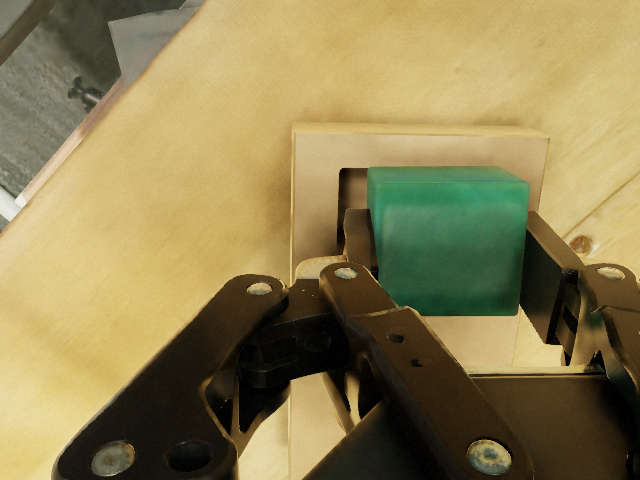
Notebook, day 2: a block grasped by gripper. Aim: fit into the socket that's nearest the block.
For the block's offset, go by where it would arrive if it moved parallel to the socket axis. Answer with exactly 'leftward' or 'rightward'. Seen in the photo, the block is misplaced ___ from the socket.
rightward
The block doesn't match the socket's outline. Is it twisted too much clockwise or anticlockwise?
anticlockwise
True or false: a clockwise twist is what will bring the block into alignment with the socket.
True
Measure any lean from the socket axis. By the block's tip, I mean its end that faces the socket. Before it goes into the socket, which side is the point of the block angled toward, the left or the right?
It's angled toward the right.
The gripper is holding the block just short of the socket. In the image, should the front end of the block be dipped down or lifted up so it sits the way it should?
up
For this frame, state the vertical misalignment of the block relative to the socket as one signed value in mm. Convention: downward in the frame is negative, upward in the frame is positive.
+2.7 mm
